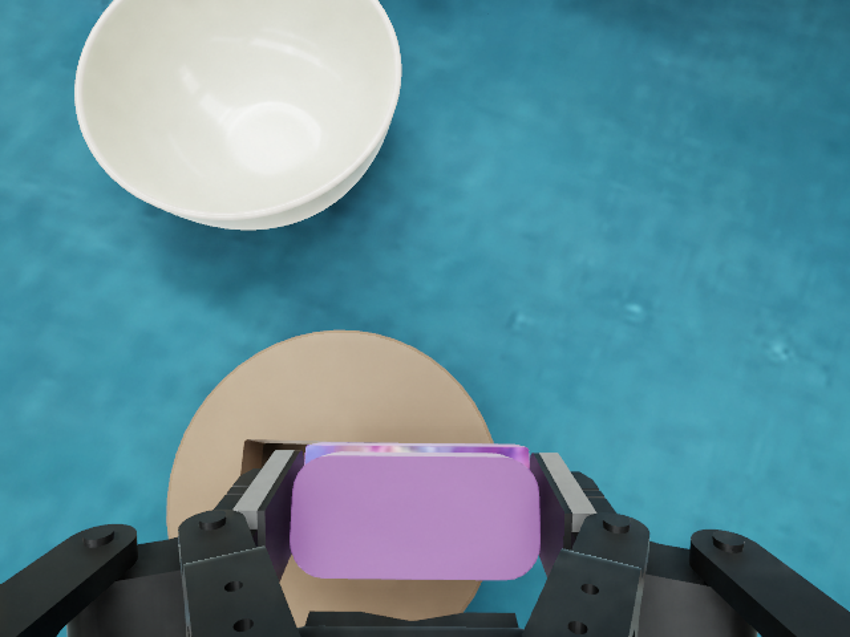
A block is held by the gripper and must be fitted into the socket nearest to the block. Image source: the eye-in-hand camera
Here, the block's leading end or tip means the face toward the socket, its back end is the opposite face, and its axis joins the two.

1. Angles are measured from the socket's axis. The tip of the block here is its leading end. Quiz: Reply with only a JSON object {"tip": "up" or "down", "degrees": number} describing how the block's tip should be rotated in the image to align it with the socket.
{"tip": "down", "degrees": 5}
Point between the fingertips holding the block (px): (416, 488)
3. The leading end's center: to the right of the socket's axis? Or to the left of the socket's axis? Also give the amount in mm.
27.1 mm right
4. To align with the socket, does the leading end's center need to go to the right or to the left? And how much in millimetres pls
27.1 mm left
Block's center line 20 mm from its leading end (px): (416, 505)
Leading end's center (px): (417, 496)
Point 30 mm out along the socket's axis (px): (318, 495)
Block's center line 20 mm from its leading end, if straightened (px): (416, 498)
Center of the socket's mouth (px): (334, 491)
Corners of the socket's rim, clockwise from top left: (244, 439), (432, 443), (429, 547), (233, 542)
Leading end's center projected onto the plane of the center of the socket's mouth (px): (417, 494)
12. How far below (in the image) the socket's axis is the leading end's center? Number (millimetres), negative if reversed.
0.8
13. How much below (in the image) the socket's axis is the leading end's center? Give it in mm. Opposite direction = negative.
0.8
